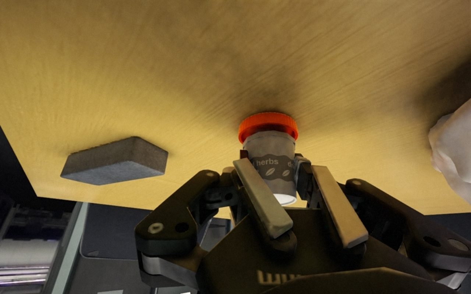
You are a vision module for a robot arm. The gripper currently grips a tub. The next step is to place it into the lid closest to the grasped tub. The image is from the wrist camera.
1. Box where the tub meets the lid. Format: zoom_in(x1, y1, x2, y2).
zoom_in(180, 90, 300, 210)
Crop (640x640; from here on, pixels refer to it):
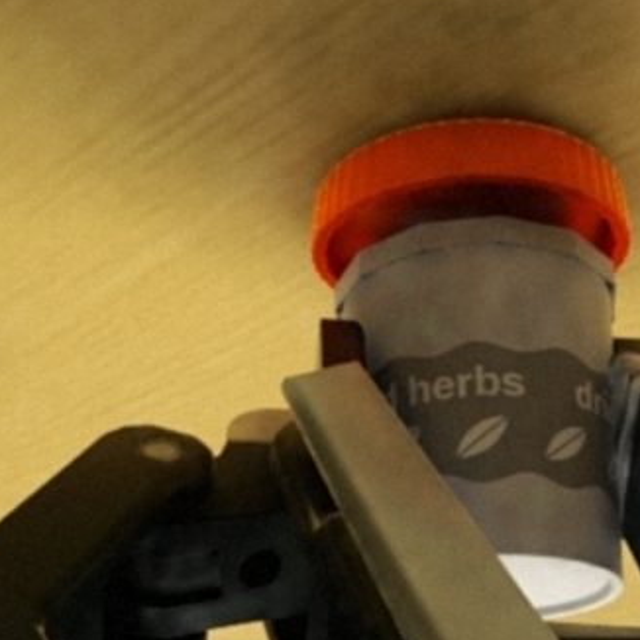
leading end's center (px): [473, 292]
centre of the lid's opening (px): [468, 257]
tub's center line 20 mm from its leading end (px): [480, 404]
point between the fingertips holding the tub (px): [473, 382]
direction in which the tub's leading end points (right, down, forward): [0.02, -0.87, 0.49]
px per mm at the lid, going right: 6.2
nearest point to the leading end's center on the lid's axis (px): [469, 284]
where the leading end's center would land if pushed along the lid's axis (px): [472, 266]
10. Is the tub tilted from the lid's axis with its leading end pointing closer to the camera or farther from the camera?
farther
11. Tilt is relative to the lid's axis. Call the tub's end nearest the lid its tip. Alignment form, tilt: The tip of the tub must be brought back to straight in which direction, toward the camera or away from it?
The tip must be brought back 4° toward the camera.
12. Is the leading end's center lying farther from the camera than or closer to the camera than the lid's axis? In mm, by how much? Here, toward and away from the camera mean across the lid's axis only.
3.3 mm farther
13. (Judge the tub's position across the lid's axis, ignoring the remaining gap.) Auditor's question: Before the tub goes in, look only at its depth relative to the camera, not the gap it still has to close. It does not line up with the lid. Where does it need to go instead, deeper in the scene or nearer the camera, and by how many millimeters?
Nearer the camera, 3.3 mm
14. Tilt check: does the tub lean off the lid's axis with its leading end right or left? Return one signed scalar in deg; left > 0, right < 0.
1
